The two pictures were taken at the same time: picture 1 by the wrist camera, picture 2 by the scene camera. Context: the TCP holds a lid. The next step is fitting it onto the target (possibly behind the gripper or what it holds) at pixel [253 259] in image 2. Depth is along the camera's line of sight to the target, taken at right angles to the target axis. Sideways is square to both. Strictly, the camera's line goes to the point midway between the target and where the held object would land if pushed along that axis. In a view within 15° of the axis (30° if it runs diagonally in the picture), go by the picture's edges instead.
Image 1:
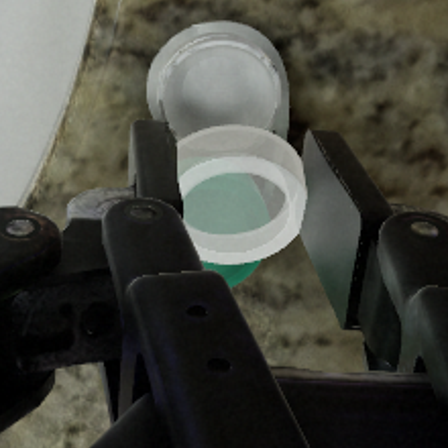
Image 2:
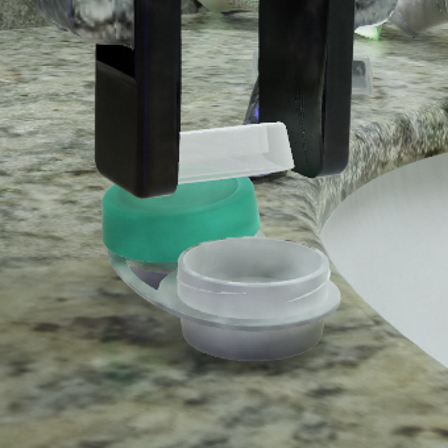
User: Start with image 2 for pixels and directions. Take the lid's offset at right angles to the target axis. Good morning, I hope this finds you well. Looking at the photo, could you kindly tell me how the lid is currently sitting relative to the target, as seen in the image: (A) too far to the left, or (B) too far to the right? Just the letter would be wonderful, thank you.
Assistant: A
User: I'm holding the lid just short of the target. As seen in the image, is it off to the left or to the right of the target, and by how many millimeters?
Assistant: To the left, 8.2 mm
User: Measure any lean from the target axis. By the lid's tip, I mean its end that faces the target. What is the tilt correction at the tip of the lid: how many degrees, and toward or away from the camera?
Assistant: 13.1° away from the camera
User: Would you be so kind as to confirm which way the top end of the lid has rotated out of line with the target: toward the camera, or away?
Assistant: Away
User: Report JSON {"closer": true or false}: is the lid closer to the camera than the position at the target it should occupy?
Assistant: {"closer": false}
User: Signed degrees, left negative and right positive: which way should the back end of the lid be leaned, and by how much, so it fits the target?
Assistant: +6.9°
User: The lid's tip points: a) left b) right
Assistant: b
